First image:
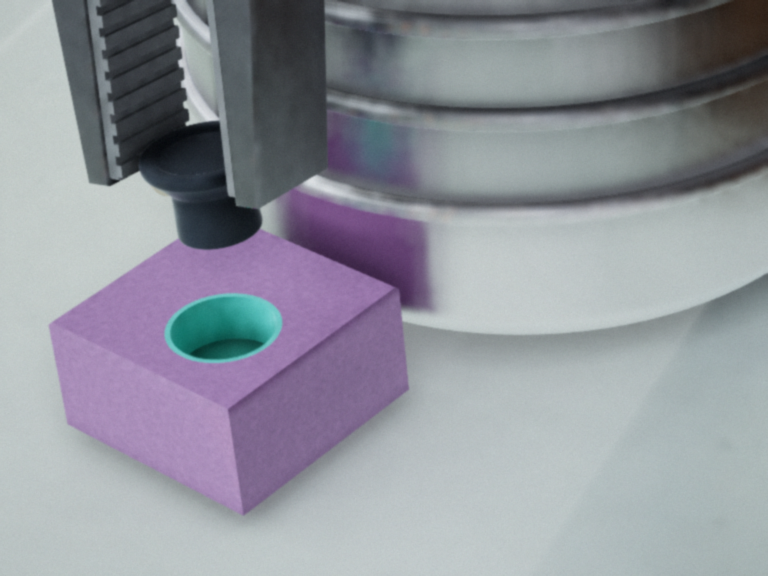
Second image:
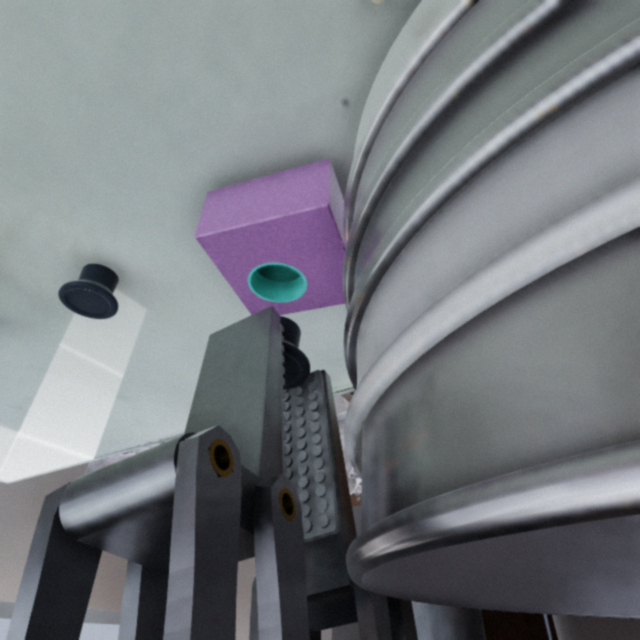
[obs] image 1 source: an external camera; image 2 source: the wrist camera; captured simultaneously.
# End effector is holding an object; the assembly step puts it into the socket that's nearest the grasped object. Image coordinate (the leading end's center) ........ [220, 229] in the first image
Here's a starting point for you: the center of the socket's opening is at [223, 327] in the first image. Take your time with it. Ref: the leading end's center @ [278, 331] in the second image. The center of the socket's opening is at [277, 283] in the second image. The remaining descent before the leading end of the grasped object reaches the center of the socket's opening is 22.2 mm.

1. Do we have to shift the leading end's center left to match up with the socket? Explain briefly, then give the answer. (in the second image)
Leading end at [278, 331], socket at [277, 283]
Gap along the axis ≈ 22.2 mm
Pushed straight in, it lands at [283, 284]
Its miss has a component of 5.8 px right
Scale that way ≈ 2.61 px/mm
Offset = 5.8 / 2.61 = 2.2 mm
=> yes
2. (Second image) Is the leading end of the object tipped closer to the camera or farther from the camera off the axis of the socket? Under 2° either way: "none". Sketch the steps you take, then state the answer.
If it were straight, the object would be seen about 55° from end-on
It's seen about 48° from end-on
Its rear end leans 55 - 48 = 7° closer to the camera, so its leading end points farther from the camera
=> farther
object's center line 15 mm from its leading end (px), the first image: [205, 158]
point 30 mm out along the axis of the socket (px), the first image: [204, 197]
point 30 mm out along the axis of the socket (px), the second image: [269, 349]
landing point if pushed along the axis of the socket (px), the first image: [234, 324]
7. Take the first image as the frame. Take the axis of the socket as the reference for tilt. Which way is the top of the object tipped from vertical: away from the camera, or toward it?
away
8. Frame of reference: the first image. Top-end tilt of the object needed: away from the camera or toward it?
The top end needs tilting 6° toward the camera.
